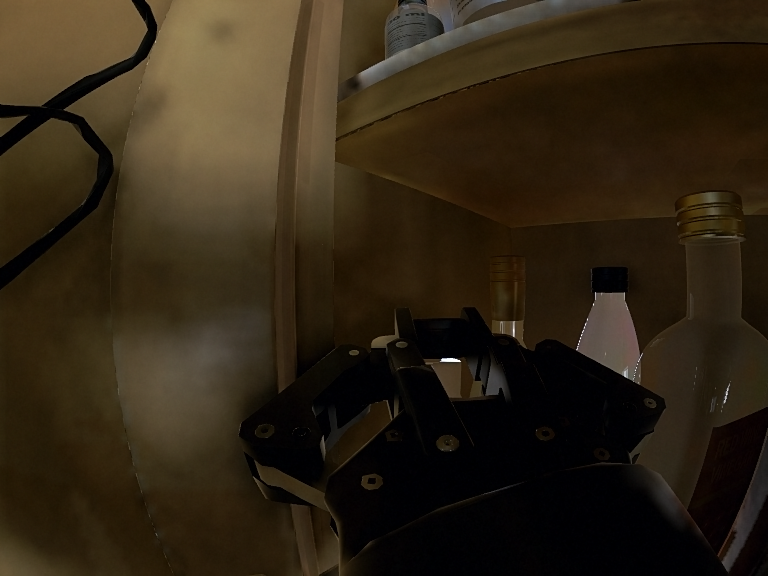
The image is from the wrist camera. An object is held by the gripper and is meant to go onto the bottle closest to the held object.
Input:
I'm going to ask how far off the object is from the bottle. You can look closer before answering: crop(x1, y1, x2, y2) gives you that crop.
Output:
crop(380, 300, 480, 400)
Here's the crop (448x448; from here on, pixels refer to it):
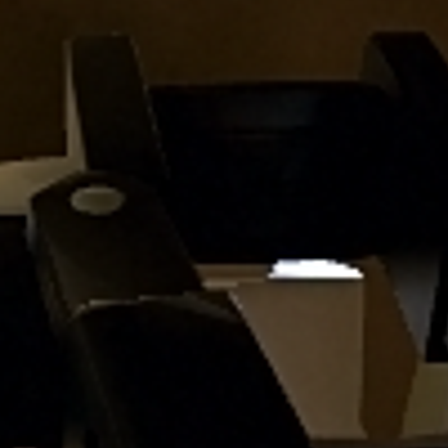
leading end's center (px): (256, 255)
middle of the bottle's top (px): (253, 278)
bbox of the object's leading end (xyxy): [123, 247, 389, 266]
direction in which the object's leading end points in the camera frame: [0.00, 0.99, -0.14]
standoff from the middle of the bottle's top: 2.6 mm
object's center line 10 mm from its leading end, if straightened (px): (257, 167)
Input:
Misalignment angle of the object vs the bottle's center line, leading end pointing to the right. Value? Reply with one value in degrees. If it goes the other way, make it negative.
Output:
1
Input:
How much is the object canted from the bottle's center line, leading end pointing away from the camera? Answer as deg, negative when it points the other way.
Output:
-8
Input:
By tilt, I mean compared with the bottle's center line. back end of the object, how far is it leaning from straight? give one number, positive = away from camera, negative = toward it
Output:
+8°
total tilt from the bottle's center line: 8°
